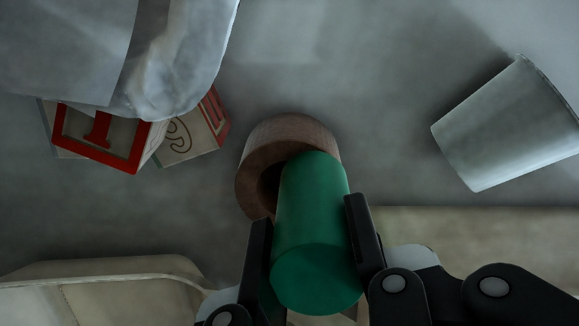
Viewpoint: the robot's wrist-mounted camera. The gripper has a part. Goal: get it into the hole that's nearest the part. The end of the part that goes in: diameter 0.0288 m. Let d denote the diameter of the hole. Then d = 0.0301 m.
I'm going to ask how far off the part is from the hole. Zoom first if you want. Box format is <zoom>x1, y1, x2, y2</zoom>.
<zoom>200, 90, 420, 310</zoom>
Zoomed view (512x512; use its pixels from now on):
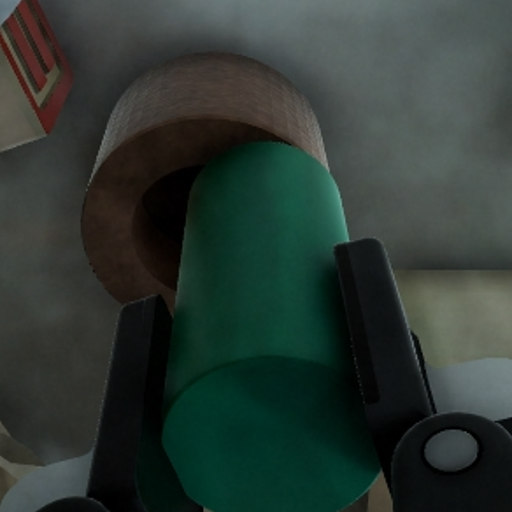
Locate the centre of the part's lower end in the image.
[264, 209]
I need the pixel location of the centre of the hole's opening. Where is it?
[209, 234]
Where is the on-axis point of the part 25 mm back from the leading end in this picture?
[268, 286]
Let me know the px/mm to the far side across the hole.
4.5
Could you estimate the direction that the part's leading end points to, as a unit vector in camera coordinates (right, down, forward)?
[0.03, -0.46, 0.89]
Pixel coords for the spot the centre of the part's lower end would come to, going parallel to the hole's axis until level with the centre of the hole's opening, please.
[264, 208]
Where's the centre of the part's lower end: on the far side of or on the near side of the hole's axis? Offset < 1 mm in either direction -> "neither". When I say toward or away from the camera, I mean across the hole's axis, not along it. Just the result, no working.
Near side
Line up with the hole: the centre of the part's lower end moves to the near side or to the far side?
Far side
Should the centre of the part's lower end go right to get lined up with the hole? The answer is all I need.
No
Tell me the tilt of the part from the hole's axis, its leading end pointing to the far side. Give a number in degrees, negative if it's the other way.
0
